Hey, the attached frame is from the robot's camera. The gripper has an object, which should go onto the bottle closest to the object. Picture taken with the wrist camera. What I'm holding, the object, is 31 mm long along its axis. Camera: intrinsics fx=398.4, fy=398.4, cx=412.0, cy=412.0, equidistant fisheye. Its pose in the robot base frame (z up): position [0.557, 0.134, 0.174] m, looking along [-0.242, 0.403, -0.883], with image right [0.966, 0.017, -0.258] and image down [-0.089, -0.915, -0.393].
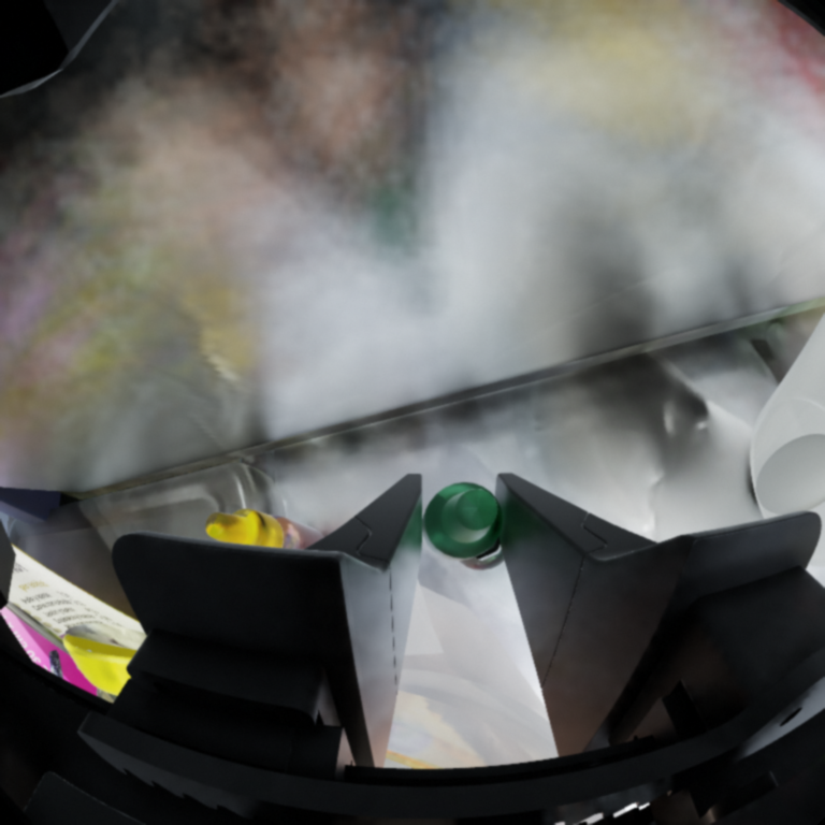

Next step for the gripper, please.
Swing the object's back end 14 degrees to the left, pivoting on its lower end. Move the object 4.6 mm to the right and 1.2 mm toward the bottom of the picture. Then push it straight on.

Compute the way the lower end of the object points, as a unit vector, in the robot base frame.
[-0.23, 0.00, -0.97]

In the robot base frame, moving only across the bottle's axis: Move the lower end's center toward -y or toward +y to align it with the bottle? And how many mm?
-y, 1.2 mm

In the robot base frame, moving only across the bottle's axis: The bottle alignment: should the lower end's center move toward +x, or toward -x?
+x
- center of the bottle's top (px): (478, 533)
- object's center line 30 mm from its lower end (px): (470, 507)
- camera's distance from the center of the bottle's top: 12.4 cm
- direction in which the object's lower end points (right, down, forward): [0.02, 0.40, 0.92]
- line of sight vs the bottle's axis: 8 degrees

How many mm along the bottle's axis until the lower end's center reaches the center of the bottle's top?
Unclear from nearly end-on: probably 5 to 18 mm. A look from the side would settle it.
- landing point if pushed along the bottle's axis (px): (463, 529)
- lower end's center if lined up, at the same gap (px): (474, 528)
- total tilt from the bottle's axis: 14 degrees
